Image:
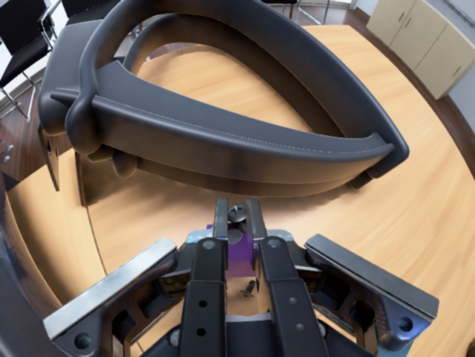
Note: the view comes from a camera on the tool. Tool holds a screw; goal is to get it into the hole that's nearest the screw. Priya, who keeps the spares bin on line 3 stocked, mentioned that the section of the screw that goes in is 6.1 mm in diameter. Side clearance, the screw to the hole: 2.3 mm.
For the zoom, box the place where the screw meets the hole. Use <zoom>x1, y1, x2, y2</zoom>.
<zoom>180, 180, 280, 280</zoom>
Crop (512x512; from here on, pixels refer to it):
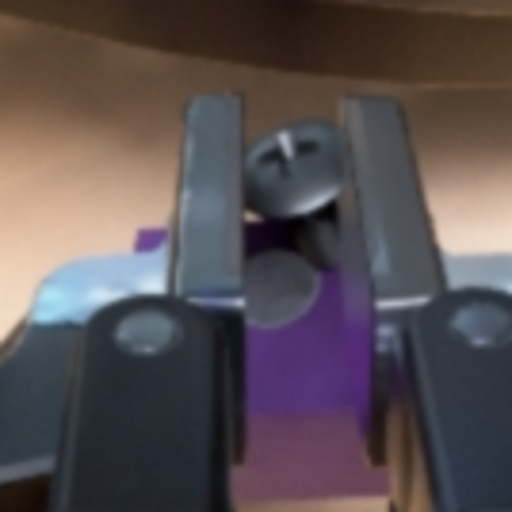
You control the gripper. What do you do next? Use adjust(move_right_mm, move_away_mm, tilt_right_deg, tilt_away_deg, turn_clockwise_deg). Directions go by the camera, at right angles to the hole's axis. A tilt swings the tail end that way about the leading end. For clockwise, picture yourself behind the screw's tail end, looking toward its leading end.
adjust(-7.9, 0.4, 1, -7, 0)
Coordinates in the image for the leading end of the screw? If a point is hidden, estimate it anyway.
(330, 255)
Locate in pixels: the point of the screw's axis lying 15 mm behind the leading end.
(296, 173)
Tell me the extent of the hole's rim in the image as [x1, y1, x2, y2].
[231, 251, 315, 324]
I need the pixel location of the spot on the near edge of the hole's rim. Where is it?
(286, 320)
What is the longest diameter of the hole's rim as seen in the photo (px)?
87 px
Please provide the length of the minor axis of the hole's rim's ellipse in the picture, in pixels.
70 px
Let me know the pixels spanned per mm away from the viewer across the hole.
6.6
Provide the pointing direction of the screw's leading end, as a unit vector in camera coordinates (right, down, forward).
[0.28, 0.78, 0.57]
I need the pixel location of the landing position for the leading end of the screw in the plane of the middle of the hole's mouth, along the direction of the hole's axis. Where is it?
(333, 264)
